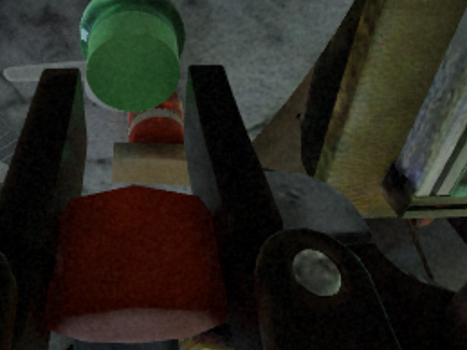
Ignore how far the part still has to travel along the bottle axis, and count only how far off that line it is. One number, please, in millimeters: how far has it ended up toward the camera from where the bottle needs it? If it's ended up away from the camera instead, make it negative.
-1.6 mm
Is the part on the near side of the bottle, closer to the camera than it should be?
No
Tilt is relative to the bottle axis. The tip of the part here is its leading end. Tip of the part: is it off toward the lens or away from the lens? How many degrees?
Toward the lens, 15°
